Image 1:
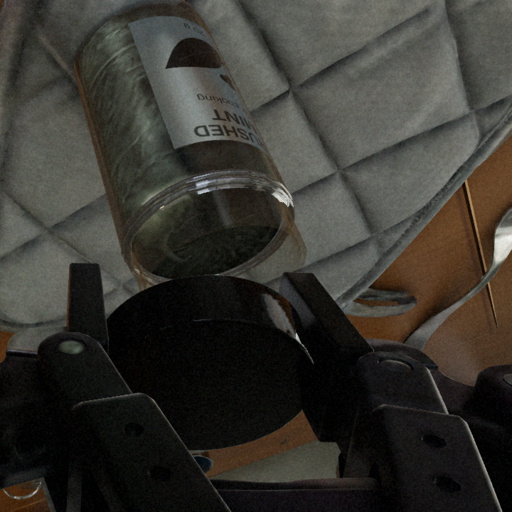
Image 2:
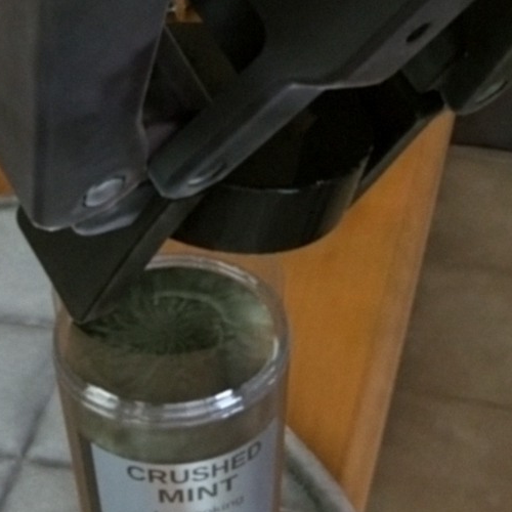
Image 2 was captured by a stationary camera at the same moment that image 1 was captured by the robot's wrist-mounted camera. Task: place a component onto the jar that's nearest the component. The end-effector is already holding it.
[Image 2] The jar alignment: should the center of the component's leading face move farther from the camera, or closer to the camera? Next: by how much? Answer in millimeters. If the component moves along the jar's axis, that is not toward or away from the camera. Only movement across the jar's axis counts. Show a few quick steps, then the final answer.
Image 2: leading end at x=215, y=163, jar at x=167, y=278
Image 1: leading end at x=198, y=346, jar at x=223, y=276
Let g be the gap along the axis, d the offset away from image 2's camera, and s the offset to the right in image 2
s ≈ 8.8 mm
In image 2 it looks 17.8 mm out along the axis: 0.77 g + 0.64 d - 0.02 s = 17.8
In image 1 it looks -10.4 mm across the axis (right is positive): -0.88 d - 0.48 s = -10.4
Solving: g = 17.5 mm, d = 7.0 mm
Final answer: Closer, 7.0 mm

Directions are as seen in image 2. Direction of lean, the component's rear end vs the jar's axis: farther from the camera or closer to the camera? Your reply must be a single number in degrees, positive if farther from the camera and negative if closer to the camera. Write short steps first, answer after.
Leading end at x=215, y=163
10 mm back along its center line: x=230, y=109
If it were straight, that would be at x=214, y=107
The difference has a component of 1.0 px closer to the camera
At about 3.45 px/mm, that's 1.0 / 3.45 = 0.3 mm
Its rear end leans asin(0.3 / 10) = 2° that way, so its leading end points farther from the camera
Final answer: -2

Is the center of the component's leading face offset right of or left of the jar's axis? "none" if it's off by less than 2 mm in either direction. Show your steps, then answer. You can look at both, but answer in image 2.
Leading end at x=215, y=163, jar at x=167, y=278
Gap along the axis ≈ 17.5 mm
Pushed straight on, it lands at x=216, y=249
Its miss has a component of 50.5 px right
Scale that way ≈ 5.75 px/mm
Offset = 50.5 / 5.75 = 8.8 mm
Final answer: Right

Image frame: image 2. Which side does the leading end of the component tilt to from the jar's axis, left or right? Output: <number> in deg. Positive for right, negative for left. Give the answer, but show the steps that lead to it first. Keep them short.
Leading end at x=215, y=163
10 mm back along its center line: x=230, y=109
If it were straight, that would be at x=214, y=107
The difference has a component of 15.8 px right
At about 6.47 px/mm, that's 15.8 / 6.47 = 2.4 mm
Its rear end leans asin(2.4 / 10) = 14° that way, so its leading end points left
Final answer: -14

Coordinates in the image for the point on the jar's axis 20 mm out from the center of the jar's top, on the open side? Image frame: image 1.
x=250, y=350

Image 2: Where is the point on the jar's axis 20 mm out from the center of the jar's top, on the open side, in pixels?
x=160, y=178

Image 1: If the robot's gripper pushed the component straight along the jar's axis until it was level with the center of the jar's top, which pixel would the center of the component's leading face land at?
x=177, y=282
